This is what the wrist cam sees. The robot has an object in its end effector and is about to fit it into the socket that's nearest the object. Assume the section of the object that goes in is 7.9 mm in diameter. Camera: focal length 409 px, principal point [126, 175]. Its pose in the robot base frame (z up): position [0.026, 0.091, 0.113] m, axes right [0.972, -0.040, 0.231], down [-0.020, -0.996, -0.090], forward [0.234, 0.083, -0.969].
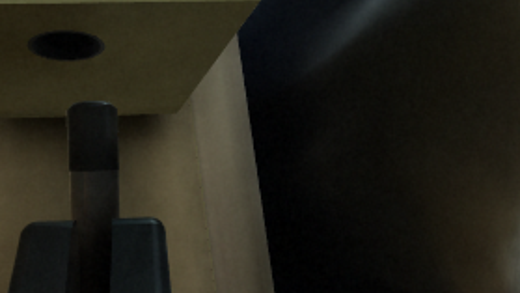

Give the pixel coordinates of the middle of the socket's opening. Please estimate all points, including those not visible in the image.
[66, 47]
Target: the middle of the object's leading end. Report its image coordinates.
[91, 103]
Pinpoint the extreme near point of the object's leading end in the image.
[92, 100]
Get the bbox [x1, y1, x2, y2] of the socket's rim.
[31, 32, 100, 59]
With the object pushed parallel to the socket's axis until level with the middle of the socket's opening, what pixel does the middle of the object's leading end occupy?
[89, 47]
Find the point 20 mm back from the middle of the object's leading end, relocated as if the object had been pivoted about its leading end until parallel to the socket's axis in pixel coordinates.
[96, 233]
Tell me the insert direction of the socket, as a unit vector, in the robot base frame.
[0.00, 1.00, 0.00]
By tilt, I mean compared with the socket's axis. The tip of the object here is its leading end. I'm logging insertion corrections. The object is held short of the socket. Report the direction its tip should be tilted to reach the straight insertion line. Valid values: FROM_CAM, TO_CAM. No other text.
FROM_CAM
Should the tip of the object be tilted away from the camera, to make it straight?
Yes
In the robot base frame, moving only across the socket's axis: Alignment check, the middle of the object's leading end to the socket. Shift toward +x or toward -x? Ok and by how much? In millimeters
-x, 3.6 mm
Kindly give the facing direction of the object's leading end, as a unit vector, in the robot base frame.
[-0.02, 0.99, 0.14]
